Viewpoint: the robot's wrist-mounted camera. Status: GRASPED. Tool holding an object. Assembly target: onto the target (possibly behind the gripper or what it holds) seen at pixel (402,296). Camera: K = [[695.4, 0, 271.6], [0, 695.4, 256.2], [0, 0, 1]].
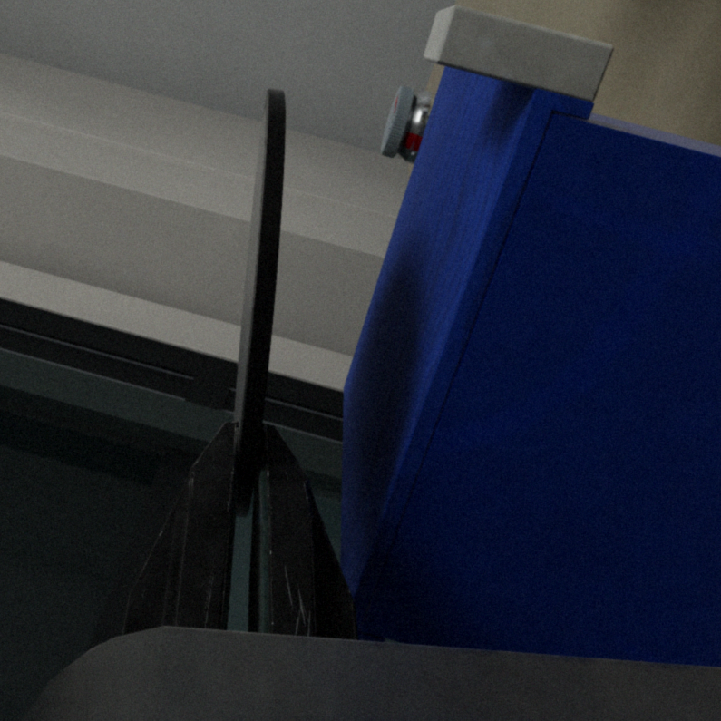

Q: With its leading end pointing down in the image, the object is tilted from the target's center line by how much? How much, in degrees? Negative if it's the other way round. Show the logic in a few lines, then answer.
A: Leading end at x=262, y=299
10 mm back along its center line: x=223, y=296
If it were straight, that would be at x=224, y=289
The difference has a component of 6.9 px down in the image
At about 3.95 px/mm, that's 6.9 / 3.95 = 1.7 mm
Its rear end leans asin(1.7 / 10) = 10° that way, so its leading end points up in the image
Answer: -10
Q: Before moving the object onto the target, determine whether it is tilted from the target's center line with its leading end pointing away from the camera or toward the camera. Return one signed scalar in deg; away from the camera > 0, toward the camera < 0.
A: 4
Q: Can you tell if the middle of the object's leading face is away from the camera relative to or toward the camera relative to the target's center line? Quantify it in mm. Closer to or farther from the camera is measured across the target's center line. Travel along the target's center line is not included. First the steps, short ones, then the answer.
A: Leading end at x=262, y=299, target at x=402, y=296
Gap along the axis ≈ 37.3 mm
Pushed straight on, it lands at x=405, y=338
Its miss has a component of 13.5 px toward the camera
Scale that way ≈ 0.67 px/mm
Offset = 13.5 / 0.67 = 20.1 mm
Answer: Toward, 20.1 mm
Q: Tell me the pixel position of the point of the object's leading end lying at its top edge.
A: x=280, y=96
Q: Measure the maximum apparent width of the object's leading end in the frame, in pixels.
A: 429 px
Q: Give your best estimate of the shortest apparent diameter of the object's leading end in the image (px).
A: 22 px
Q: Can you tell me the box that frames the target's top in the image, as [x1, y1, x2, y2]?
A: [338, 61, 538, 640]
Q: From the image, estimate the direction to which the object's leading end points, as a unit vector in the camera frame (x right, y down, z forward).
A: [0.99, 0.09, 0.05]
